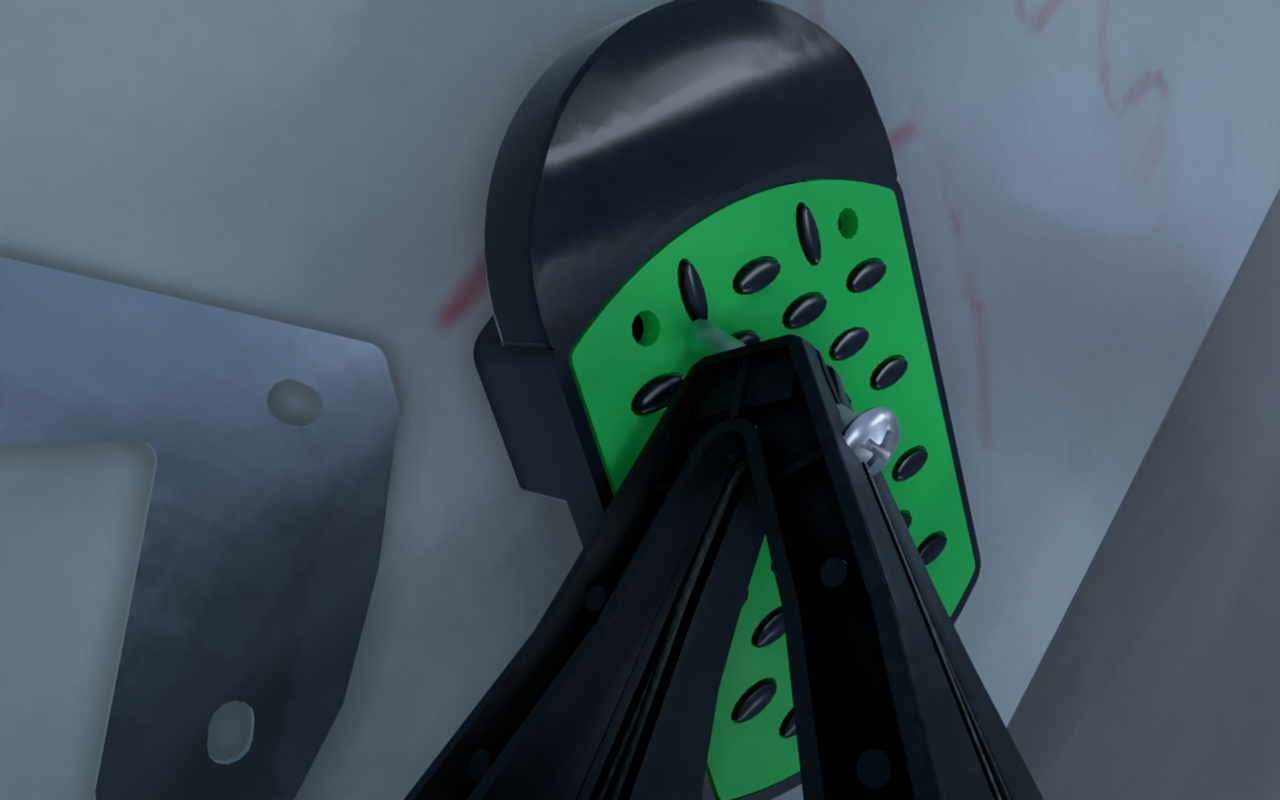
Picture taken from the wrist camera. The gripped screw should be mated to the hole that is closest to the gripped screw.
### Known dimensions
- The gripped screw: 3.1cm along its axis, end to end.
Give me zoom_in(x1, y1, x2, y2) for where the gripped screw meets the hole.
zoom_in(620, 250, 790, 420)
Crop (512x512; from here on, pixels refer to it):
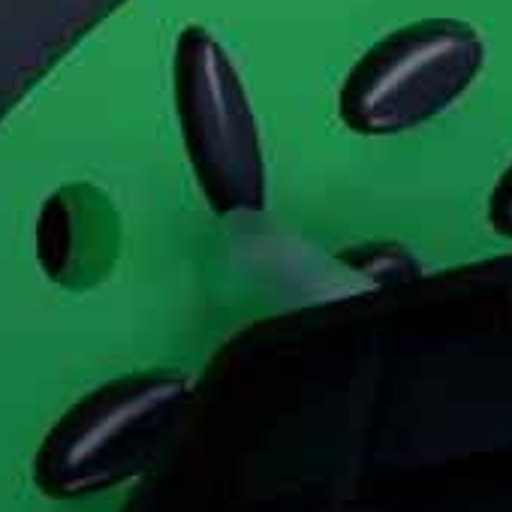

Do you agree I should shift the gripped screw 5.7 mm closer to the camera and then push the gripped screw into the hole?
Not yet. Tilt the gripped screw's tail end 20° up in the image and 3° farther from the camera, pivoting on its leading end. Then make that move, and slide it straight in.

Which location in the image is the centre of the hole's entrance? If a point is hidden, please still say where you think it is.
(78,237)

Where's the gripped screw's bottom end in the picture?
(232,252)

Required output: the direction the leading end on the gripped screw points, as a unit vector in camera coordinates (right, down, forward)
[-0.53, -0.42, 0.74]

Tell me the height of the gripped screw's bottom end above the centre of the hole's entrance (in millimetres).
2.6

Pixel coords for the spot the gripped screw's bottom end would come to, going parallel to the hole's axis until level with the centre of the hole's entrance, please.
(189,250)

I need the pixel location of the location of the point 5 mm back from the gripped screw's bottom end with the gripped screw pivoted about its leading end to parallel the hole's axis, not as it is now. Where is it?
(318,254)

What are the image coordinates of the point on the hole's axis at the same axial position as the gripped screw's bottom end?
(121,238)
